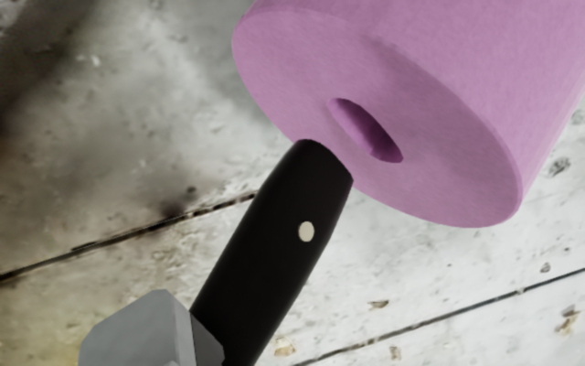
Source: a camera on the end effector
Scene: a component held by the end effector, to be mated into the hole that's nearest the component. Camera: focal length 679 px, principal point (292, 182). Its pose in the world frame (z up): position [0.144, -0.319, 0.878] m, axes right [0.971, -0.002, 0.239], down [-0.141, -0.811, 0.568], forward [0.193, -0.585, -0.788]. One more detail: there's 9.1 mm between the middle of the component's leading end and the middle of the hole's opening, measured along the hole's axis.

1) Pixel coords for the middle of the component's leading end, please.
(329, 159)
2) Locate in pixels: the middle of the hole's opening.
(365, 131)
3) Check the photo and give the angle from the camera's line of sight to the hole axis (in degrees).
66
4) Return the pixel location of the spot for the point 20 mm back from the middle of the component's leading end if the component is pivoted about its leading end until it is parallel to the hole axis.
(277, 234)
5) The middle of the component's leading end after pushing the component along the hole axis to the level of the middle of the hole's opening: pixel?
(352, 126)
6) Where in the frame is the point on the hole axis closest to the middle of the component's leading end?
(342, 164)
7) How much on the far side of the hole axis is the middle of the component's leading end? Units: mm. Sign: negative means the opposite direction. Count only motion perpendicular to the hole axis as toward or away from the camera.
1.8
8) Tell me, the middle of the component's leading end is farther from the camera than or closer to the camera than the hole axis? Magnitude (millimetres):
1.8 mm farther
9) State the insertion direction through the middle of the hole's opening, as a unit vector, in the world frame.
[0.70, 0.47, -0.54]
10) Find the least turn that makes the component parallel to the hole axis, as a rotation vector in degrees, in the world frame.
[7, -6, 4]
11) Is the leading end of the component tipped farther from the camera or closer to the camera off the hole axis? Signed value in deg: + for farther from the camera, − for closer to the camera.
10
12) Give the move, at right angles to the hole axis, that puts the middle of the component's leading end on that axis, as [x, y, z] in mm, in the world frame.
[2.0, 0.1, 2.7]
